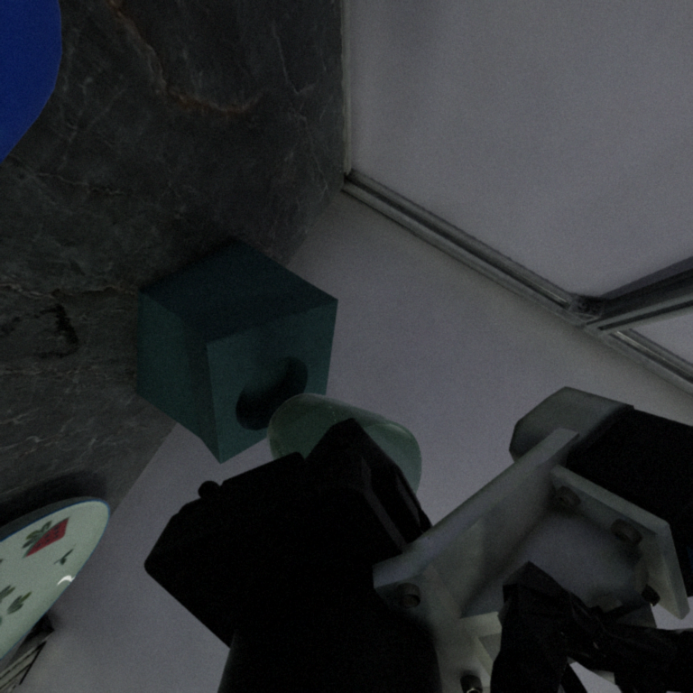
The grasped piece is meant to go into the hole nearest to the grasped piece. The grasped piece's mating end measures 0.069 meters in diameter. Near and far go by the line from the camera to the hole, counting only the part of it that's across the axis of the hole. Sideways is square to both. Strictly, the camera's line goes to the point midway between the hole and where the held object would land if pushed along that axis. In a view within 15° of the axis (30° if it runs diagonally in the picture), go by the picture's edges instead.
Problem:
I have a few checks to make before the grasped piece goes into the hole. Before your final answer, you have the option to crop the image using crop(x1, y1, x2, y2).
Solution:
crop(220, 310, 410, 500)
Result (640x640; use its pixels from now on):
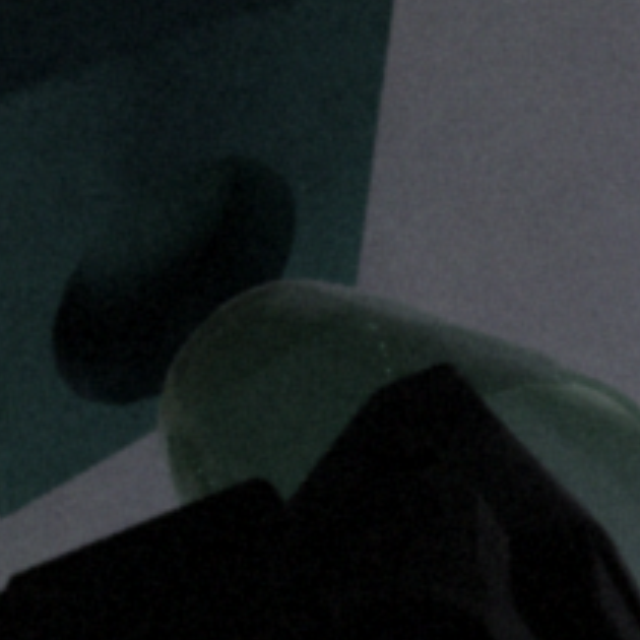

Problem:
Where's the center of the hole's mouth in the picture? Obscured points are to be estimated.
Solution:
(184, 283)

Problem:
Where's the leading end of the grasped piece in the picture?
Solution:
(277, 397)

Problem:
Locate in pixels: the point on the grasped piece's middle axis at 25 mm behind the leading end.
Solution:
(325, 441)

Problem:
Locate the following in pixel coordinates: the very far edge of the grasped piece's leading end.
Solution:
(349, 463)

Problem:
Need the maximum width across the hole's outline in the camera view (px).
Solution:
301 px

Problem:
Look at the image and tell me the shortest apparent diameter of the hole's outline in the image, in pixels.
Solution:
174 px

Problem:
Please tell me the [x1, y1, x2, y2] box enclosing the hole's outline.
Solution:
[53, 156, 296, 403]

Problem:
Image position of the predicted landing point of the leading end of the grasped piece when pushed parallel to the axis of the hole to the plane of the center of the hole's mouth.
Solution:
(198, 323)

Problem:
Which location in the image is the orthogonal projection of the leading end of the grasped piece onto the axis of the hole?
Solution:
(265, 358)

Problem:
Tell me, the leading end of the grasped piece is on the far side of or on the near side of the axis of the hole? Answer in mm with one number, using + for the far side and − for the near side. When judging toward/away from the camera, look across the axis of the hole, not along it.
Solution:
16

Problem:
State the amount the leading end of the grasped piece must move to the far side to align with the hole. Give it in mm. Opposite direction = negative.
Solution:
-16

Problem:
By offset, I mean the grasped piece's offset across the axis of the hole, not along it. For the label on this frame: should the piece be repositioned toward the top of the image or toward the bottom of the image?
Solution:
Top

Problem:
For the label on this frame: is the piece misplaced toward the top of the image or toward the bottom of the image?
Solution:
Bottom

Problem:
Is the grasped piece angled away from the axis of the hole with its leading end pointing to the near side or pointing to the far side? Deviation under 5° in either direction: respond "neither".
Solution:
Far side
